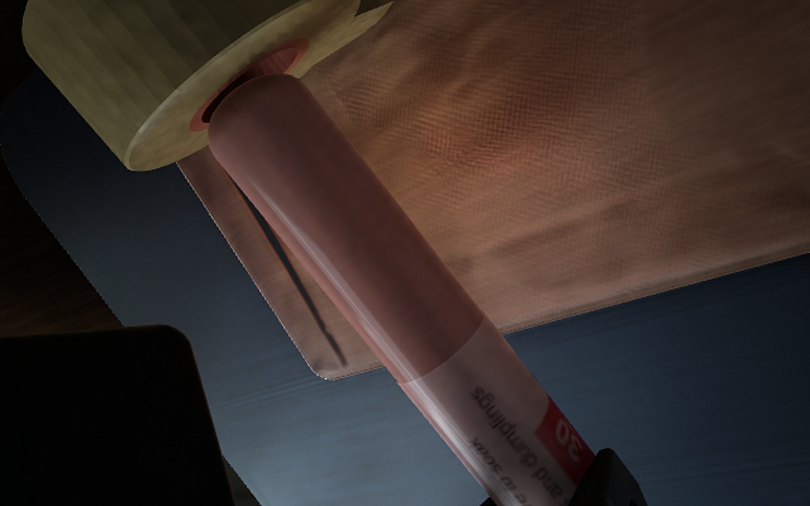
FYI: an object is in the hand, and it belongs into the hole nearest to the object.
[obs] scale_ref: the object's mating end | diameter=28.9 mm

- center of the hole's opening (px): [250, 86]
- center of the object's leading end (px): [238, 93]
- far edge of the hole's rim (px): [257, 96]
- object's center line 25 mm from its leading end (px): [302, 173]
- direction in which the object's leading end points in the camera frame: [-0.61, -0.78, -0.11]
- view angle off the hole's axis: 78.2°
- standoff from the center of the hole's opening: 1.2 mm
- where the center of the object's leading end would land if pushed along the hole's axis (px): [235, 89]
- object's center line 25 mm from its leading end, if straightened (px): [302, 174]

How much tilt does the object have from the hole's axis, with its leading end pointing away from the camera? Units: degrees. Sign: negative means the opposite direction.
4.9

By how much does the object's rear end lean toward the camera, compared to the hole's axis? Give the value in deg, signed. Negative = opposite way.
4.9

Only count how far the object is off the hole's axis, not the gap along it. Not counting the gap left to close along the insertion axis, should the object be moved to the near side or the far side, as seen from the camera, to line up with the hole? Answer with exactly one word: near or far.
far

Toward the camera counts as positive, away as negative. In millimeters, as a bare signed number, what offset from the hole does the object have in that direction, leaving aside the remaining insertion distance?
7.6
